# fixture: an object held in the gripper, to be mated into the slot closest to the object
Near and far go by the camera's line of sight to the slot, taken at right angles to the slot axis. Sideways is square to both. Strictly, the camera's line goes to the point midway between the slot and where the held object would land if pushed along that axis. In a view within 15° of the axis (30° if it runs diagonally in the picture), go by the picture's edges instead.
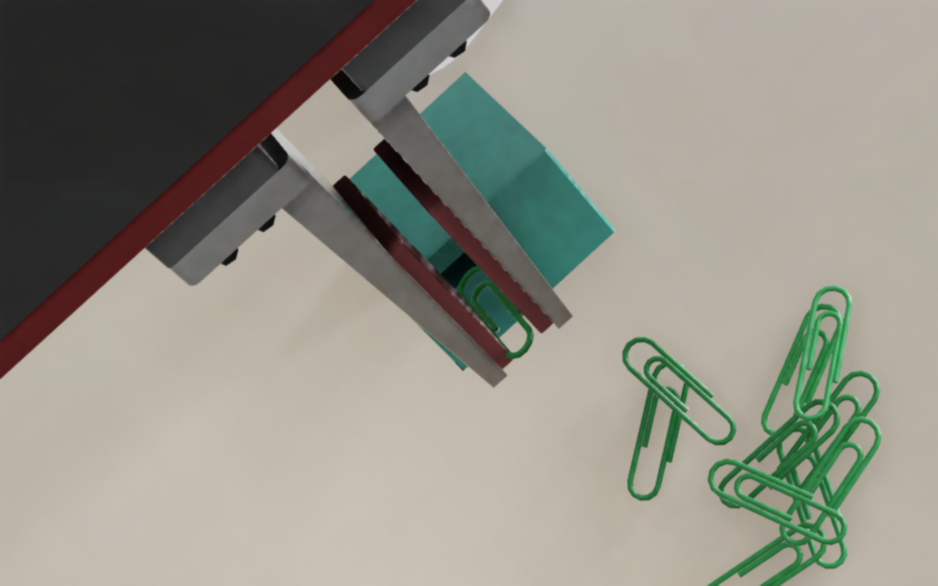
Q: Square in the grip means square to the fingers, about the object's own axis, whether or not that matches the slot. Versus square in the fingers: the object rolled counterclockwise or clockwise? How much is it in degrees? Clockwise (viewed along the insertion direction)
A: counterclockwise, 10°
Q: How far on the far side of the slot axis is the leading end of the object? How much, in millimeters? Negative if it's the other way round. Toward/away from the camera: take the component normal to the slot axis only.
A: -0.1
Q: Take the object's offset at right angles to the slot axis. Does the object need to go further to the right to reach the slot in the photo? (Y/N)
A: N
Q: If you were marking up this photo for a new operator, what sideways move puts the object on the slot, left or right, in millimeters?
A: Left, 2.1 mm
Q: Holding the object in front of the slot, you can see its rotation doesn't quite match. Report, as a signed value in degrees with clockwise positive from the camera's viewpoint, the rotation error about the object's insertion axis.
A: -10 degrees
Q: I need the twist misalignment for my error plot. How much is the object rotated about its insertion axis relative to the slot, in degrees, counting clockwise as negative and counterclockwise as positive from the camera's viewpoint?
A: 10°
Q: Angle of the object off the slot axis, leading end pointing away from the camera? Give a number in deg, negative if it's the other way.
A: 2
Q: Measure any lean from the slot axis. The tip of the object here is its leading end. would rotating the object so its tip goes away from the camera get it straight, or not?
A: no
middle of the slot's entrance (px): (452, 276)
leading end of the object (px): (465, 275)
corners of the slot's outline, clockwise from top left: (422, 290), (468, 248), (482, 263), (437, 305)
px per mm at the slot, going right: 5.2
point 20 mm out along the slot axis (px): (495, 326)
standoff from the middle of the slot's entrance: 2.4 mm
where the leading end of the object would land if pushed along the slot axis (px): (460, 269)
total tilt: 2°
